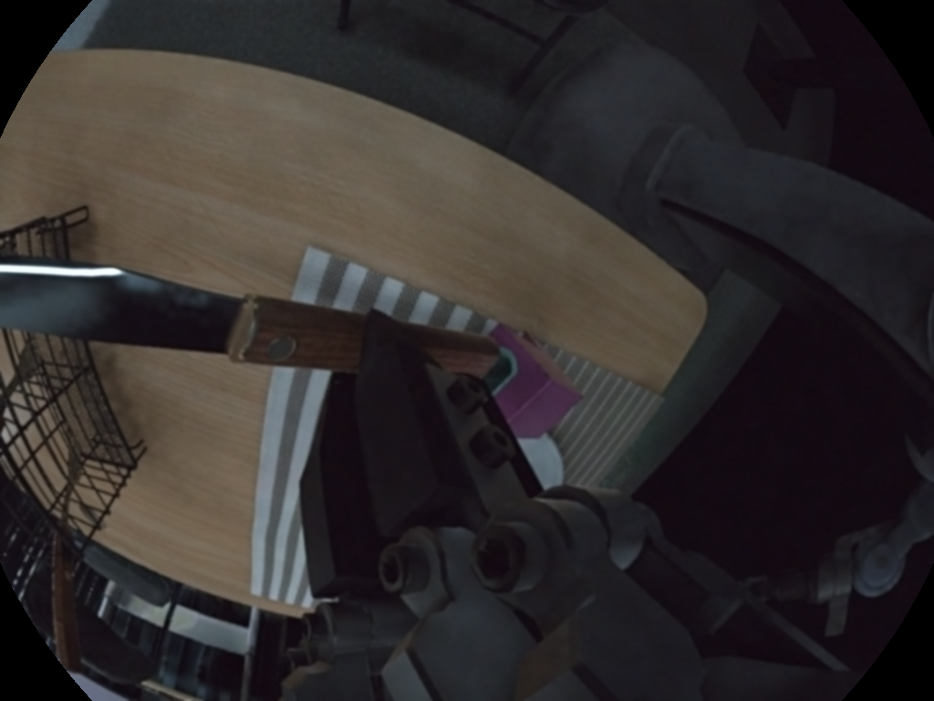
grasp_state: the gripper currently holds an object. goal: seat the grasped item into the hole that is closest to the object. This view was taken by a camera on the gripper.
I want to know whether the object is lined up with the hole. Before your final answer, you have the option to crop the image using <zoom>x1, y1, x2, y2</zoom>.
<zoom>400, 280, 550, 430</zoom>
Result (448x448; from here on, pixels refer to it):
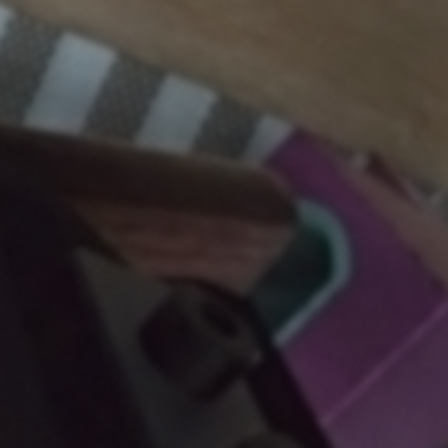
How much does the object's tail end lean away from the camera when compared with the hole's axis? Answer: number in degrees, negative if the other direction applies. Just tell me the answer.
-4
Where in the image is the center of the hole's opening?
[271, 280]
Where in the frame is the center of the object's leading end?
[247, 235]
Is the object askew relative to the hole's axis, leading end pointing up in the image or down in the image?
up
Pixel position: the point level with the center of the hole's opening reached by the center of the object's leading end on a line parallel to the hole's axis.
[277, 248]
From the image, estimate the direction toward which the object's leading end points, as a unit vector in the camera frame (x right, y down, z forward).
[0.52, 0.08, 0.85]
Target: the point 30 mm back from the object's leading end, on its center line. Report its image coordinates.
[117, 218]
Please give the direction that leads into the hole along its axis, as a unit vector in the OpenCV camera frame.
[0.52, 0.24, 0.82]
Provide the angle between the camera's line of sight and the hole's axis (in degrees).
30°
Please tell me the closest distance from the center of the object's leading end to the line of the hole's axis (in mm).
4.6 mm
